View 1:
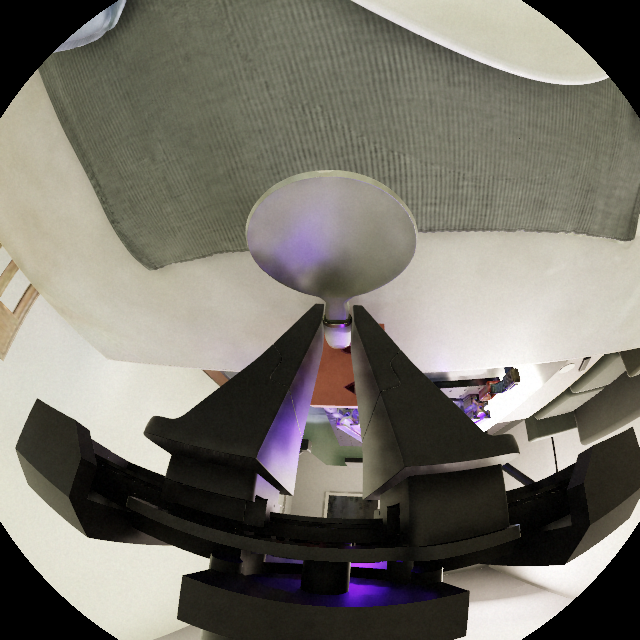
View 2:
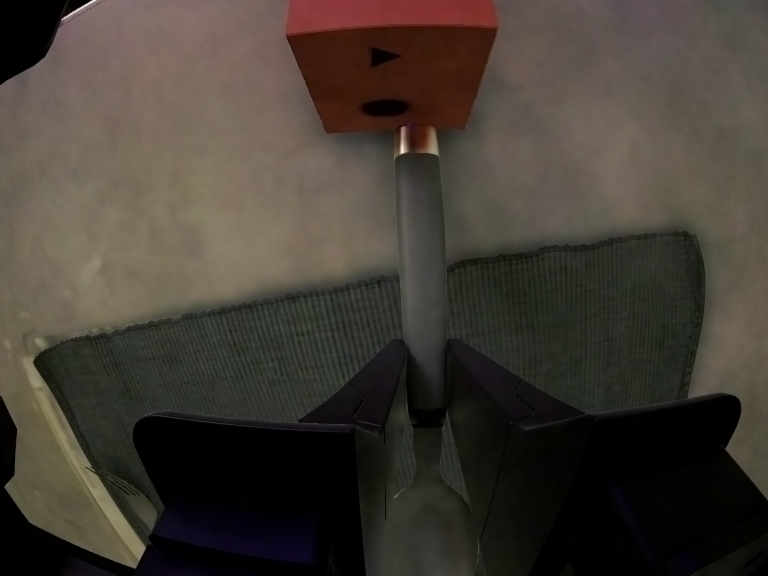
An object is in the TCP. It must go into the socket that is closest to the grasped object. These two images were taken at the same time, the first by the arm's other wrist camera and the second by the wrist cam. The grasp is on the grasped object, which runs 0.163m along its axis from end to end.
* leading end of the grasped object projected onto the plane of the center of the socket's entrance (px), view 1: (339, 346)
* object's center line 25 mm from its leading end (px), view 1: (338, 336)
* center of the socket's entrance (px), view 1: (352, 345)
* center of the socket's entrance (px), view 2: (385, 108)
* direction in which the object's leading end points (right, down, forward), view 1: [0.08, 0.23, 0.97]
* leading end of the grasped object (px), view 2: (414, 130)
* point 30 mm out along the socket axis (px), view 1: (354, 332)
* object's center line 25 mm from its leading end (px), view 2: (418, 194)
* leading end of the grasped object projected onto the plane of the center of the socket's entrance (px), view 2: (413, 106)
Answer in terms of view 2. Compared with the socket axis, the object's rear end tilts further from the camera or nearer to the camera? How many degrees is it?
8° nearer
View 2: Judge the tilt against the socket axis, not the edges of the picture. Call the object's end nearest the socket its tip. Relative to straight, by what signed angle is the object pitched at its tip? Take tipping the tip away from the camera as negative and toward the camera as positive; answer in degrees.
-8°
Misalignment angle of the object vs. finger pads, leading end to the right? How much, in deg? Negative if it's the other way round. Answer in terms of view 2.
-1
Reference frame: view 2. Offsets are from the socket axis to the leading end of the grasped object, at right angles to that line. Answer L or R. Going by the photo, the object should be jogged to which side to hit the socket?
L
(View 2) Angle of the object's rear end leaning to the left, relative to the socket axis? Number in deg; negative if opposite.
0
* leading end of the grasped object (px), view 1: (339, 342)
